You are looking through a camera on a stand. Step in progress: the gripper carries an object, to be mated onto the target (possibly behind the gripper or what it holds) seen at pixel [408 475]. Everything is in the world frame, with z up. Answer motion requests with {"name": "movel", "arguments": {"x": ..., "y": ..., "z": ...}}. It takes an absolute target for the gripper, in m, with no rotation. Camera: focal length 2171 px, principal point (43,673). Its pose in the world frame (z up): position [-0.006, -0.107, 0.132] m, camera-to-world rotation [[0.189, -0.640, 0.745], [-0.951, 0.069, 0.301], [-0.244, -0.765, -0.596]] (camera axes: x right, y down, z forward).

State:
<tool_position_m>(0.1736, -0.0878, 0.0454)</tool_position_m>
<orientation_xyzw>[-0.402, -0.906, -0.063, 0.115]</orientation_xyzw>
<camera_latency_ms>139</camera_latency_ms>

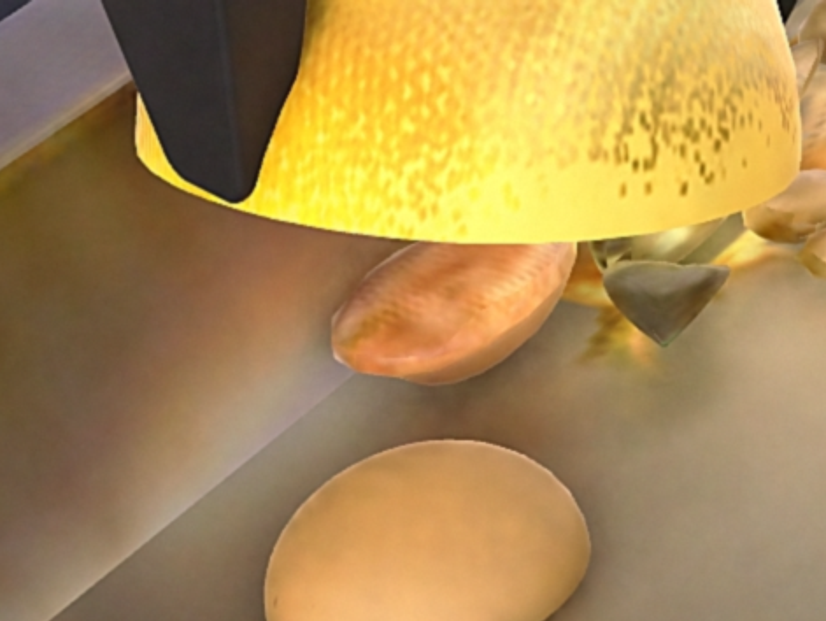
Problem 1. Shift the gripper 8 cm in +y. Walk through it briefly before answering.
Now at (0.1736, -0.0878, 0.0454)
Move by (0.0000, 0.0800, 0.0000)
x: 0.1736 + 0.0000 = 0.1736
y: -0.0878 + 0.0800 = -0.0078
z: 0.0454 + 0.0000 = 0.0454
So: {"name": "movel", "arguments": {"x": 0.1736, "y": -0.0078, "z": 0.0454}}
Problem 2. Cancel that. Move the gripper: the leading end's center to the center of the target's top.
{"name": "movel", "arguments": {"x": 0.1703, "y": -0.0800, "z": 0.0133}}
